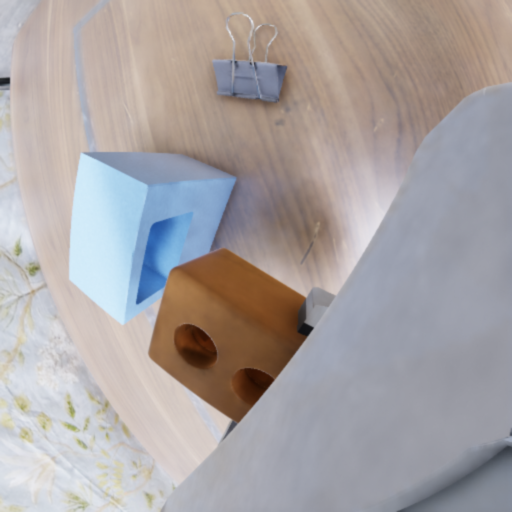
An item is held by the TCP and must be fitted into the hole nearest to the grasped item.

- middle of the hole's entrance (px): (164, 257)
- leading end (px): (181, 300)
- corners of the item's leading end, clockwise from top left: (168, 266), (221, 245), (190, 321), (145, 354)
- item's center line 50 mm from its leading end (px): (271, 362)
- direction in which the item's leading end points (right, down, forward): [-0.83, -0.51, 0.22]
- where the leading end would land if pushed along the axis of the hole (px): (128, 264)
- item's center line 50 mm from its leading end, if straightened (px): (275, 354)
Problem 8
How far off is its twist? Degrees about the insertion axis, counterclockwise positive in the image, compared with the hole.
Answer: -1.8
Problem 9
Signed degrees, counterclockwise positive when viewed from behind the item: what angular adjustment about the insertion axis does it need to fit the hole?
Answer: +1.8
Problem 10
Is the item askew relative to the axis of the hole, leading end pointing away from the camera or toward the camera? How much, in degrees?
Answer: away, 3.4°
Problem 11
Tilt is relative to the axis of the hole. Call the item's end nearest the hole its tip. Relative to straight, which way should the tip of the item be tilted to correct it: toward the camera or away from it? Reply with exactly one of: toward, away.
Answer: toward
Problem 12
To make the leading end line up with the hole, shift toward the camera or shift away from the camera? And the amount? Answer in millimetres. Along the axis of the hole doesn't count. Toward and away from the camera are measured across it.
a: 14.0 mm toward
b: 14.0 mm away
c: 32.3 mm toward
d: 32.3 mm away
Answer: d
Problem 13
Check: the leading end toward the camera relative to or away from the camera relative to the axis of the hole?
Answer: toward
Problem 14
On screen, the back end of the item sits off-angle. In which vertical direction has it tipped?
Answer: Down
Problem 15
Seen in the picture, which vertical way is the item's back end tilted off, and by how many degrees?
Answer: Down, 4.1°
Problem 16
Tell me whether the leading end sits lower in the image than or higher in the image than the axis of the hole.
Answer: lower
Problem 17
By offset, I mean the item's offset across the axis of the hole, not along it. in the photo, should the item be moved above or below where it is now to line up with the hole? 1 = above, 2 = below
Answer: 1
